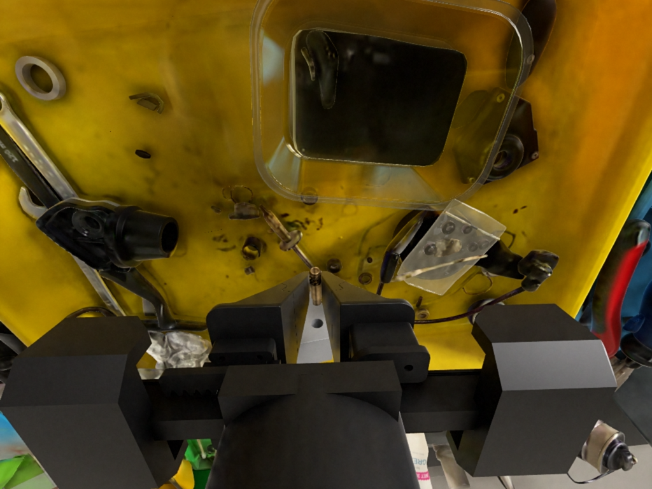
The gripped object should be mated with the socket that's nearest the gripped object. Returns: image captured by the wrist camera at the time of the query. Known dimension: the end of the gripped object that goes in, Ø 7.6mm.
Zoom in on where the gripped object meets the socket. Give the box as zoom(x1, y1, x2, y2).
zoom(270, 230, 370, 330)
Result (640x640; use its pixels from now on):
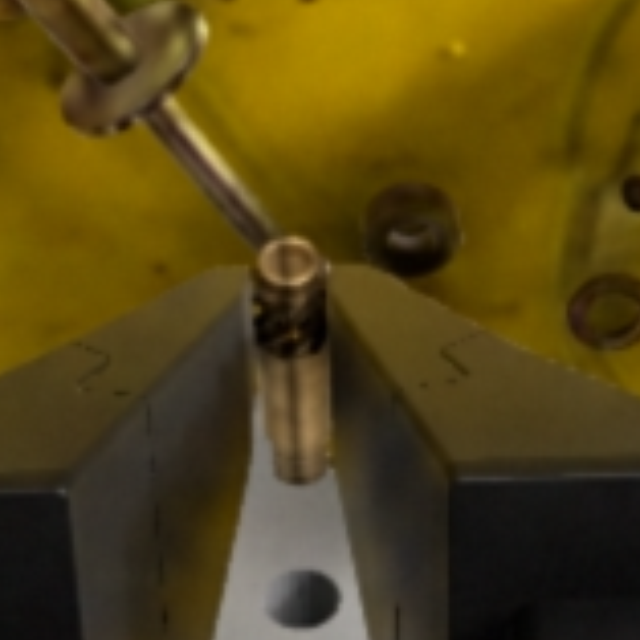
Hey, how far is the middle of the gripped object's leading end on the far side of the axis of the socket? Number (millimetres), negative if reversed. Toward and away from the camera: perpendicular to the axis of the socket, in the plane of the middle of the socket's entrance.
8
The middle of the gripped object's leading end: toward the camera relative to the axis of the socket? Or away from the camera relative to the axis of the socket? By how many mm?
Away, 8 mm
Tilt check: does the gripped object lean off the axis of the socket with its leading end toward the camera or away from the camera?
Away
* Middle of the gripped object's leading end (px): x=299, y=459
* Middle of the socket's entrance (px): x=301, y=599
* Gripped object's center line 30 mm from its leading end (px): x=289, y=280
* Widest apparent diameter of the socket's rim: 79 px
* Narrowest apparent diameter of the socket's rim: 60 px
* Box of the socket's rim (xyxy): [262, 569, 341, 629]
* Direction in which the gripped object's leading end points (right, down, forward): [0.01, 0.72, 0.69]
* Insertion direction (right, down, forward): [0.00, 0.85, 0.53]
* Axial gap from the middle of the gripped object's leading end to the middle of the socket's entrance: 13 mm
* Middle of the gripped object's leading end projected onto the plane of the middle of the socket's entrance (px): x=301, y=544
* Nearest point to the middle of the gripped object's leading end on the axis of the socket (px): x=300, y=513
